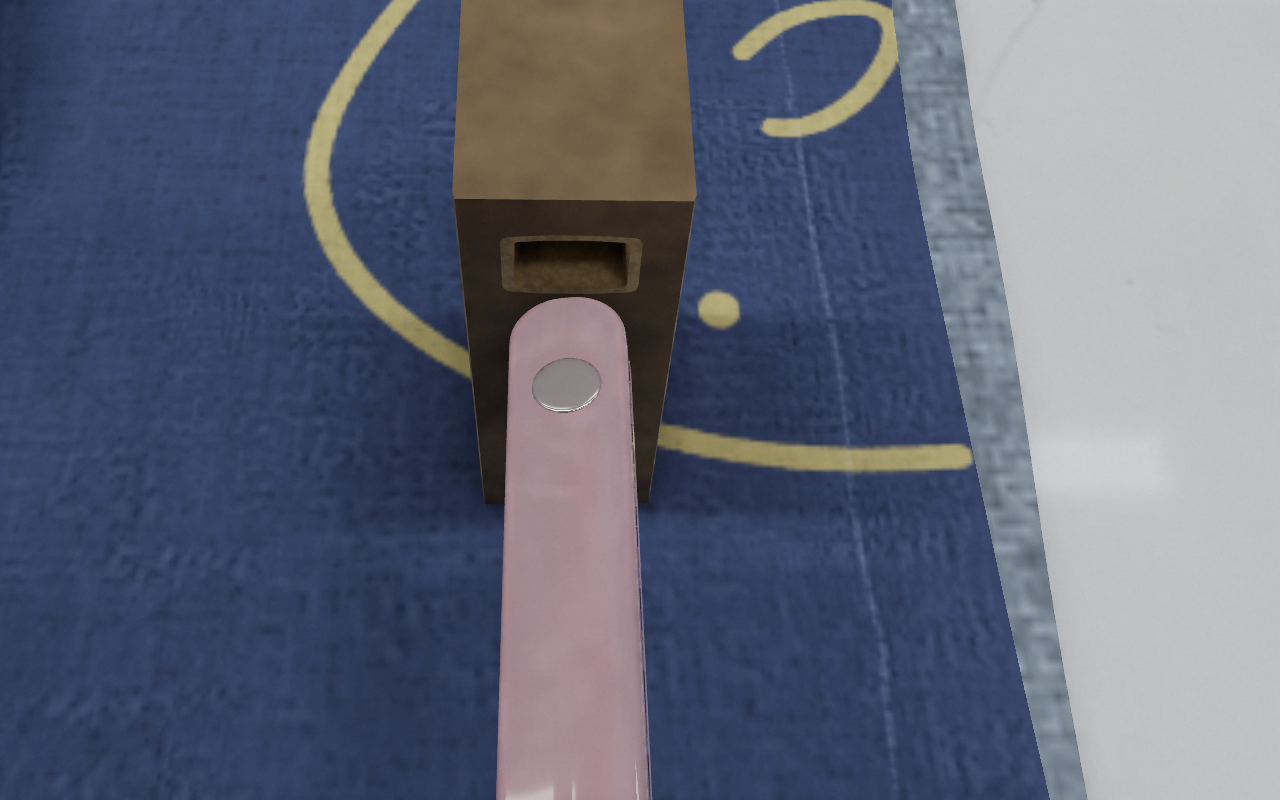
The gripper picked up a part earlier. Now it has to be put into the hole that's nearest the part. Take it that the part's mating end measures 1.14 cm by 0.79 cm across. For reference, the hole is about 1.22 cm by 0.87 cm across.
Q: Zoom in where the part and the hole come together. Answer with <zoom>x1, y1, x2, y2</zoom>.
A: <zoom>330, 100, 850, 620</zoom>
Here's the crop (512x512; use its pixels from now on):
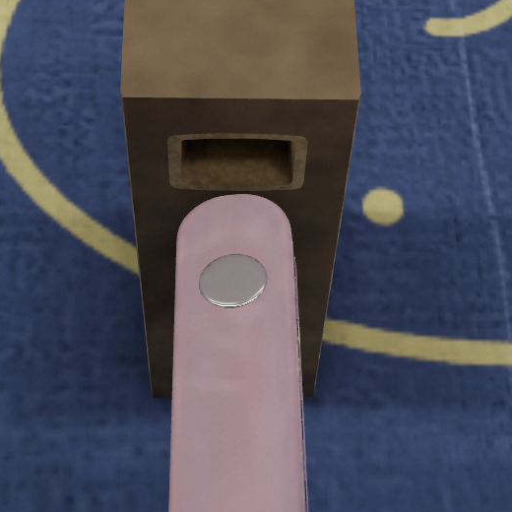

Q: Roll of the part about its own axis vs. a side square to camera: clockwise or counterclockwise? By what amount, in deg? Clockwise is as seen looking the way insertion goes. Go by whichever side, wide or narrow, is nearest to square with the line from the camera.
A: counterclockwise, 7°

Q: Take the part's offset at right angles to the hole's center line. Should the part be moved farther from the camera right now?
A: Yes

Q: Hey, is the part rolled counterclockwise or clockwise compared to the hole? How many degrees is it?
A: counterclockwise, 8°

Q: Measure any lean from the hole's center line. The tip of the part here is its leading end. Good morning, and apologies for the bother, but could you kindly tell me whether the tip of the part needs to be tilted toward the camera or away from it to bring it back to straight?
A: Toward

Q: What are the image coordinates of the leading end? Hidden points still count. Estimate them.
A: (237, 215)

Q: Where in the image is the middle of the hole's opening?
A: (237, 163)

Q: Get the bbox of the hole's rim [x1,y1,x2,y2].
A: [178, 138, 296, 186]

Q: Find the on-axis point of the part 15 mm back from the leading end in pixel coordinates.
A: (238, 333)

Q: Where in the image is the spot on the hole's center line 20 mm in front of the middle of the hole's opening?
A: (239, 327)

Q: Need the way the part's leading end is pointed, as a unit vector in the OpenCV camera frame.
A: [-0.04, -0.79, 0.61]

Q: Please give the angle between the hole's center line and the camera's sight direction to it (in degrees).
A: 54°

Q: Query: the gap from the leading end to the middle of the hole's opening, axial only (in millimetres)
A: 8 mm

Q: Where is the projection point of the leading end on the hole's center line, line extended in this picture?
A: (237, 224)

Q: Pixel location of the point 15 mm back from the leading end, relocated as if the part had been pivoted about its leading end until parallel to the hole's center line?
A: (238, 345)

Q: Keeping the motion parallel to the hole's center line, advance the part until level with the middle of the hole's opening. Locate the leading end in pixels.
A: (236, 153)
